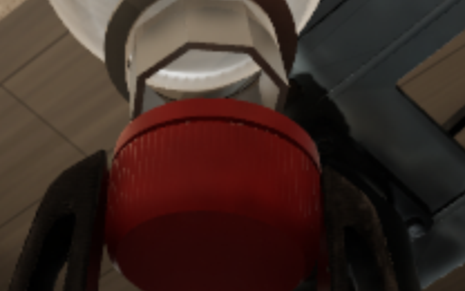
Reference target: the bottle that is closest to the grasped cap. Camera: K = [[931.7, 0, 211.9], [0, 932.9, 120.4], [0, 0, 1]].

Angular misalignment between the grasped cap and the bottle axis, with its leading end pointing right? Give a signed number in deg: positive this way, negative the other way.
9

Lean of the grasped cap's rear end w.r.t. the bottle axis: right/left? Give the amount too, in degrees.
Left, 9°

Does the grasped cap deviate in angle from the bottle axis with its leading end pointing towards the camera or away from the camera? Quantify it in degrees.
Towards, 12°

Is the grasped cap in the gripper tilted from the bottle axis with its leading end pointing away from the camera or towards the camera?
Towards

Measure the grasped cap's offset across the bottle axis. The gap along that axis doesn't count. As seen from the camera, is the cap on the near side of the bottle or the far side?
far

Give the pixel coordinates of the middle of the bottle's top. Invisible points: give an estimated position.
[209, 106]

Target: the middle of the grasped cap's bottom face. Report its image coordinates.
[216, 164]

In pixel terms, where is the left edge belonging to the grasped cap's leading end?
[115, 165]

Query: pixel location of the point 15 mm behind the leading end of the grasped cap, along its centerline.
[211, 251]

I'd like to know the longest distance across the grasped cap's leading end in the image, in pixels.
207 px

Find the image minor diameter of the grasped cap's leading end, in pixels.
123 px

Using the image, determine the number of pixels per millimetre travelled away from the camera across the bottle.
5.0

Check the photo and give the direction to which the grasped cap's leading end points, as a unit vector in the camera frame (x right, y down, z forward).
[0.06, -0.77, 0.63]

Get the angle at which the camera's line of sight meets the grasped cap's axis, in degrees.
53°

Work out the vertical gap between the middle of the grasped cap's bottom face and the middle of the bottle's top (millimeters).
11.8 mm

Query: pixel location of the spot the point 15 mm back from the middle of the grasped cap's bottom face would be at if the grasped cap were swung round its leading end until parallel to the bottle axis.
[226, 236]

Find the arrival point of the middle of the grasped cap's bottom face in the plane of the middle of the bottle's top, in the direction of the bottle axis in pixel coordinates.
[210, 116]

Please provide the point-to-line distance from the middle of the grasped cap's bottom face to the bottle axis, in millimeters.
1.9 mm
